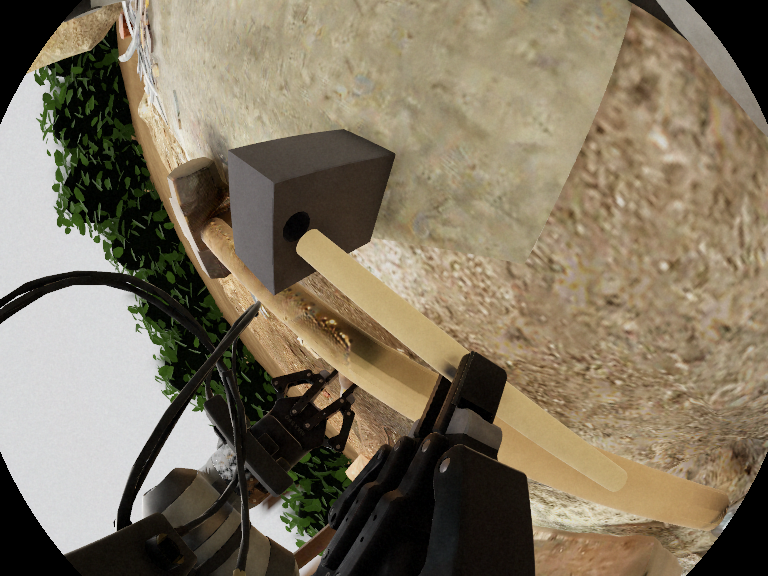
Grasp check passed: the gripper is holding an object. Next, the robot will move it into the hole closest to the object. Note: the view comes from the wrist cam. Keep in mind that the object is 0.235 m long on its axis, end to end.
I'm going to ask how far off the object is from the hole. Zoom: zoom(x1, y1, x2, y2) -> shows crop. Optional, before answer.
zoom(250, 180, 400, 330)
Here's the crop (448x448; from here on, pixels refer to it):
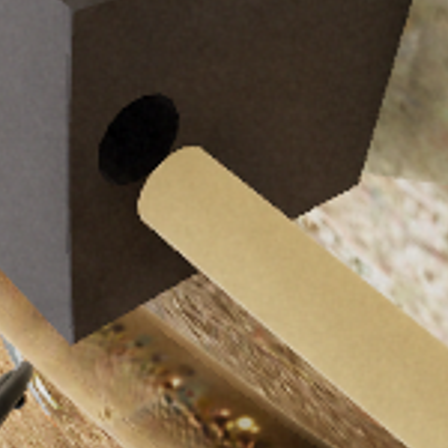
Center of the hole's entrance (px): (139, 140)
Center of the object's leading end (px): (164, 178)
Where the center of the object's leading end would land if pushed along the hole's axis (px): (151, 167)

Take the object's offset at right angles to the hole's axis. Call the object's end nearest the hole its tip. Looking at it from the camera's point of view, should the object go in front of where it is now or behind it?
front

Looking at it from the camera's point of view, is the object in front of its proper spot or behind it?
behind

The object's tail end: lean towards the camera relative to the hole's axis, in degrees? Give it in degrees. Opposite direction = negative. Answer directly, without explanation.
-13

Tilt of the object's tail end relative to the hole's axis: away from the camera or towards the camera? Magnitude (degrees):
Away, 13 degrees
